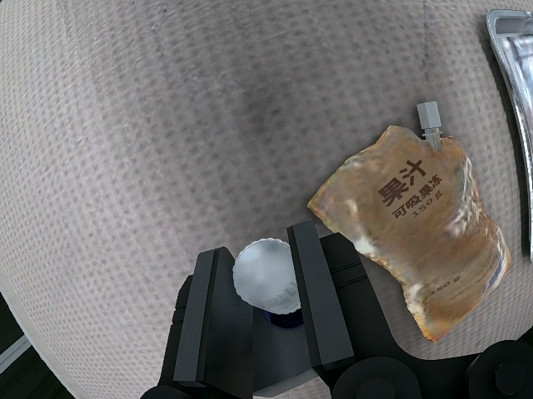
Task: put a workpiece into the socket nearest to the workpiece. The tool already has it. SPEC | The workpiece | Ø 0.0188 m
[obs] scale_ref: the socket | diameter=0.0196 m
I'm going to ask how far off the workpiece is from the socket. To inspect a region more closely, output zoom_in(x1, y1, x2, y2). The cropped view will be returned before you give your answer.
zoom_in(210, 210, 340, 340)
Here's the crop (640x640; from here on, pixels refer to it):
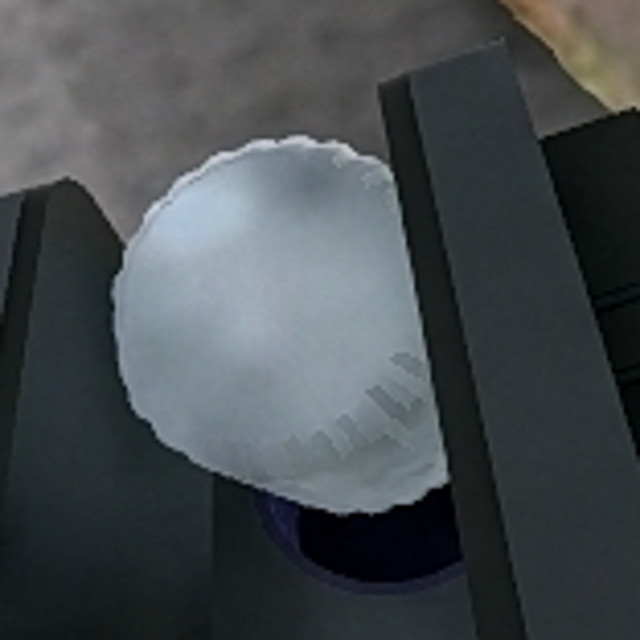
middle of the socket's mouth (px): (391, 462)
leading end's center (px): (363, 375)
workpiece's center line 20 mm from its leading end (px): (266, 296)
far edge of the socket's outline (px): (351, 358)
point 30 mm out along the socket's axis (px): (315, 264)
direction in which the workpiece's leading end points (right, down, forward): [0.31, 0.51, 0.80]
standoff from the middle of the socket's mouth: 1.53 cm
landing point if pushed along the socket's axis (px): (395, 460)
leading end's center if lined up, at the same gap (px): (358, 377)
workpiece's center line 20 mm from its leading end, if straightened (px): (302, 211)

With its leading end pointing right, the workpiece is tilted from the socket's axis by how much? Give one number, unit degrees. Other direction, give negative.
9

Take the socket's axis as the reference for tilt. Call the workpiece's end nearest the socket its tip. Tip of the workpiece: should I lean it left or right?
Left.

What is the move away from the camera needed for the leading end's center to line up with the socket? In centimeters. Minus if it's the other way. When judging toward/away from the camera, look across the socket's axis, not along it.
0.00

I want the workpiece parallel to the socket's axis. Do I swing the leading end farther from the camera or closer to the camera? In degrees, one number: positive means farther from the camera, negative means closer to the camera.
-11
